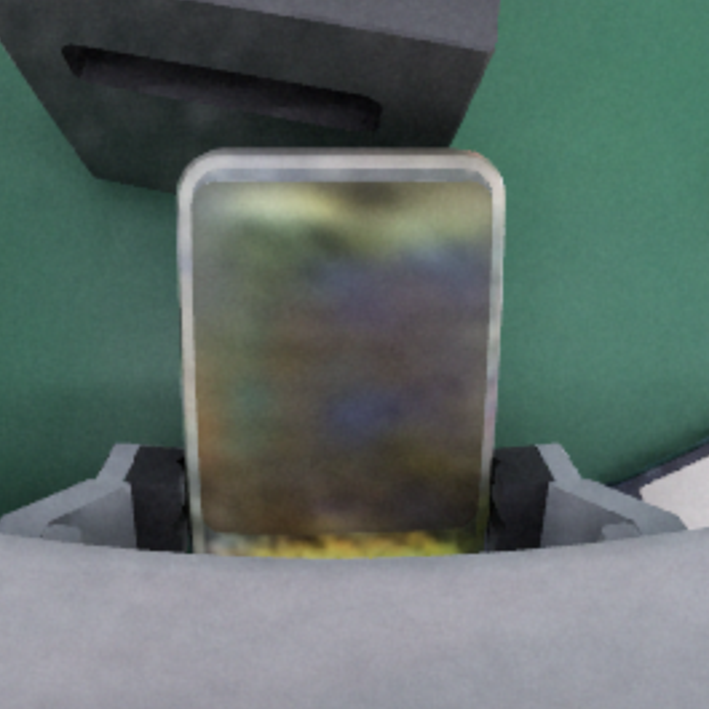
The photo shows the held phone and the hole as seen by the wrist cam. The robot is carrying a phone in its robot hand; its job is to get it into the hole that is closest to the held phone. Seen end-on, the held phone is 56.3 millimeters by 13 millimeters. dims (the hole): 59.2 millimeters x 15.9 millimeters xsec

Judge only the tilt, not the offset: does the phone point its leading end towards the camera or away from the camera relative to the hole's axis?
towards

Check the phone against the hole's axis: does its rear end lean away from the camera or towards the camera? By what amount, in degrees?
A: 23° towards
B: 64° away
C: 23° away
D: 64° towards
C

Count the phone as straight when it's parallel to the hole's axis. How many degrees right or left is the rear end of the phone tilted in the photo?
13° right.

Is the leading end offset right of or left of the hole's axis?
right

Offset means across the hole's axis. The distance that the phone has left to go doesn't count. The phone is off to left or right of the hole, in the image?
Right

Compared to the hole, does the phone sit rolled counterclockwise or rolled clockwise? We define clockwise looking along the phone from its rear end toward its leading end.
clockwise

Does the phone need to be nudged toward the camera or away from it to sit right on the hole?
Away from it

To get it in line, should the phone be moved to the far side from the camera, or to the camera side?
To the far side from the camera, 3.6 mm.

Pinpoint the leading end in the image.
(341, 148)

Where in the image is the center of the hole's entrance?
(217, 88)

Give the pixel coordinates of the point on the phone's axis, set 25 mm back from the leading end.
(340, 291)

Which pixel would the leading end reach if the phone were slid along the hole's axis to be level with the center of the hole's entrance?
(348, 110)

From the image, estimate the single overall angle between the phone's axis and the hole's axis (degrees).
26

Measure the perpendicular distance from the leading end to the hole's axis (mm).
23.8
